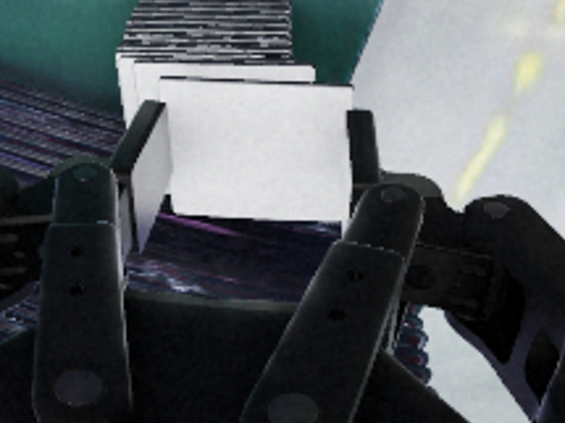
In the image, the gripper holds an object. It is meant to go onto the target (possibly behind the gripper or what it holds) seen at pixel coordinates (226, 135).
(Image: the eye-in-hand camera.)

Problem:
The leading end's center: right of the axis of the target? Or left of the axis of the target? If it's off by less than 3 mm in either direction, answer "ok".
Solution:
Right
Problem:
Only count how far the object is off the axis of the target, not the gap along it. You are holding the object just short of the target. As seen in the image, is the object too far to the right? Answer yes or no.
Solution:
Yes
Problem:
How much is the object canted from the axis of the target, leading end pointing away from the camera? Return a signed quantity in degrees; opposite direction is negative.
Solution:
-2
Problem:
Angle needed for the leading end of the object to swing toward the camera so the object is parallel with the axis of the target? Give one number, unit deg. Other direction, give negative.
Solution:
-2
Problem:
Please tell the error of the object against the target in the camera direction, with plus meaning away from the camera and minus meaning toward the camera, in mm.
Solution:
-3.0 mm
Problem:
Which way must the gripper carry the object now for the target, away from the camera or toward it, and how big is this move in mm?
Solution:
Away from the camera, 3.0 mm.
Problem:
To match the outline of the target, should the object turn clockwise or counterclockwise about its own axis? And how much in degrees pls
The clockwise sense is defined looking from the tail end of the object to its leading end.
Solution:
Counterclockwise, 1°
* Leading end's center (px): (256, 151)
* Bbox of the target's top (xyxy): [130, 61, 316, 199]
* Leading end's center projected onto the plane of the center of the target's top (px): (259, 131)
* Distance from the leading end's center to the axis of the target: 9.0 mm
